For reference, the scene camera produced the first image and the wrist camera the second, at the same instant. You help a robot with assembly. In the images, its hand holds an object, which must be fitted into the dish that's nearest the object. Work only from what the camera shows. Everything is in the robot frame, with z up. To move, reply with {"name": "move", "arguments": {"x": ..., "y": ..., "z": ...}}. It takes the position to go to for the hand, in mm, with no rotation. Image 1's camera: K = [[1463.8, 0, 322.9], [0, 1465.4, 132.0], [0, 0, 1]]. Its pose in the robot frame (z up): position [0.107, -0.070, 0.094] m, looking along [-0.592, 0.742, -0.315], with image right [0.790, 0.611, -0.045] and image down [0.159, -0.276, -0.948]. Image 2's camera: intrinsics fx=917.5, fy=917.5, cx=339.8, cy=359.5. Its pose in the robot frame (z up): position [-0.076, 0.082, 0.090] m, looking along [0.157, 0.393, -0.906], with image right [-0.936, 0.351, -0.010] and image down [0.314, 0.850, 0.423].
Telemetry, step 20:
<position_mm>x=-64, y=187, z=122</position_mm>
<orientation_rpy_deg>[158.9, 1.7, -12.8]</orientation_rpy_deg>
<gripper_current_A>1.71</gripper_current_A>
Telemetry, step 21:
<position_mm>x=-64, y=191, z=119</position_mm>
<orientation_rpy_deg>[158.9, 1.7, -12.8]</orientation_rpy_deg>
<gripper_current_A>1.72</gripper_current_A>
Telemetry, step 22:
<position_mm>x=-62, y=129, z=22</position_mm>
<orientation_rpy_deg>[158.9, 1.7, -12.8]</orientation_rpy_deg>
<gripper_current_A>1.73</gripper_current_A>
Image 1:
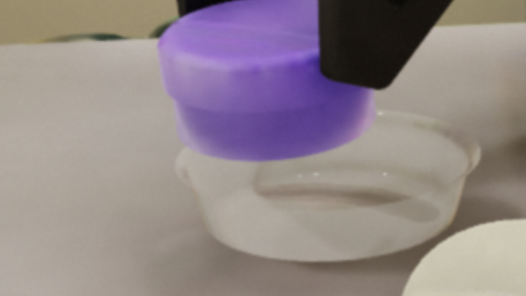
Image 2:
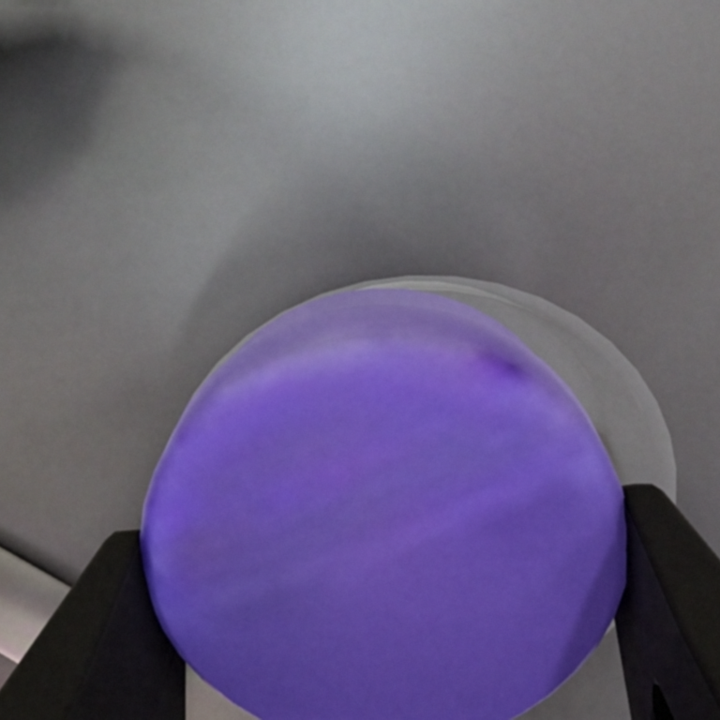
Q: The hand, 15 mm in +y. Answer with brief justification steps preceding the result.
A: Now at x=-62, y=129, z=22
Move by x=0, y=15, z=0
x: -62 + 0 = -62
y: 129 + 15 = 144
z: 22 + 0 = 22
=> {"name": "move", "arguments": {"x": -62, "y": 144, "z": 22}}
